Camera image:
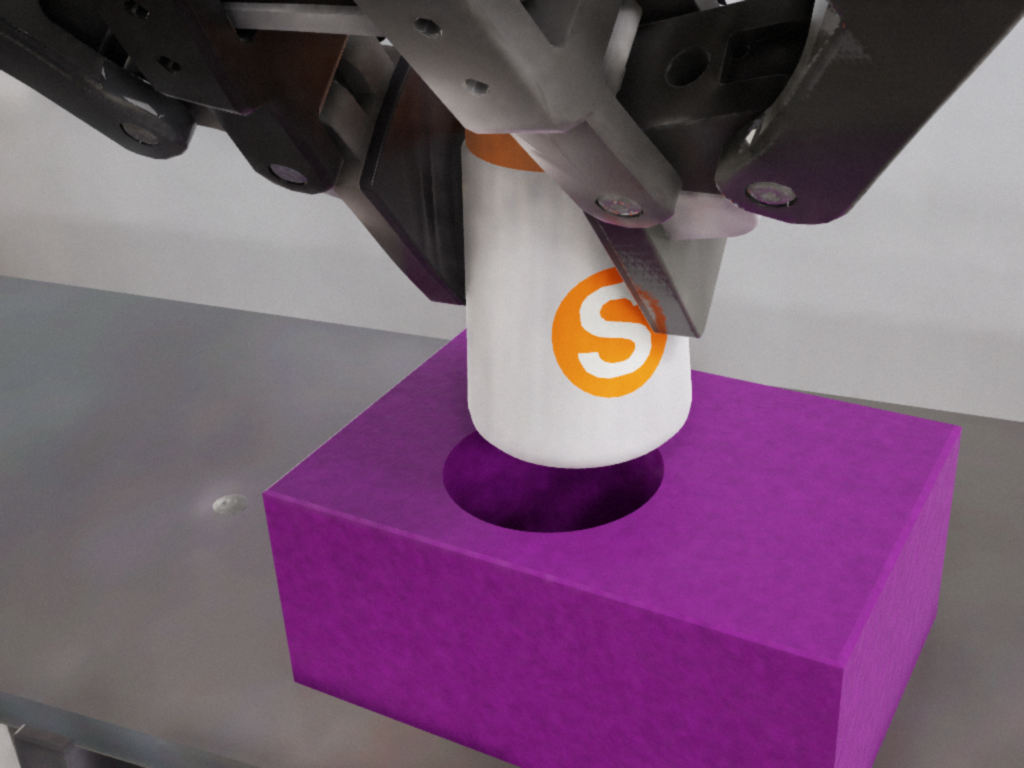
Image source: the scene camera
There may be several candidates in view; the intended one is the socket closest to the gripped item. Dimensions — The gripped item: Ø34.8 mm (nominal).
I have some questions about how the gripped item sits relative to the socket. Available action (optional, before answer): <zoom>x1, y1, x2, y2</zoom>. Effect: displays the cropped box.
<zoom>320, 30, 870, 580</zoom>
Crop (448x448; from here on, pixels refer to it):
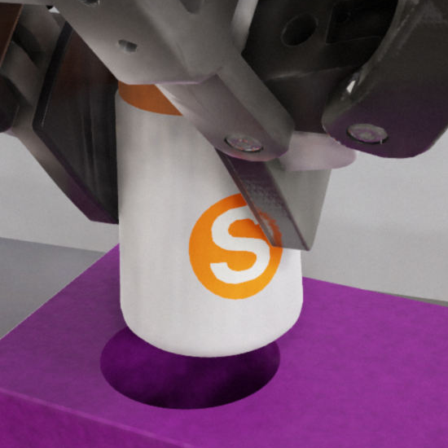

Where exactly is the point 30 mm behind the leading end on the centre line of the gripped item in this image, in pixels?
(206, 171)

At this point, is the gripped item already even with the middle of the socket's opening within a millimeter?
No

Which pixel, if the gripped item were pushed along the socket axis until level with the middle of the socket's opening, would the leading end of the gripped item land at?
(213, 354)

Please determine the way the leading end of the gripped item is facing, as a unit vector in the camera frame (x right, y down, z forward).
[0.06, 0.87, 0.50]

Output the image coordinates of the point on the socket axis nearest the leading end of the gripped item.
(188, 315)

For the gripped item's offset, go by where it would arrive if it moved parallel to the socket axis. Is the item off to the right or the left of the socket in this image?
The right

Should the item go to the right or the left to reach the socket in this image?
The left

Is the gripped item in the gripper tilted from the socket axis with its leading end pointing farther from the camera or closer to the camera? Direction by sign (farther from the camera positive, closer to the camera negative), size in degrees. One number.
1

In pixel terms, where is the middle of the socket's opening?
(189, 356)
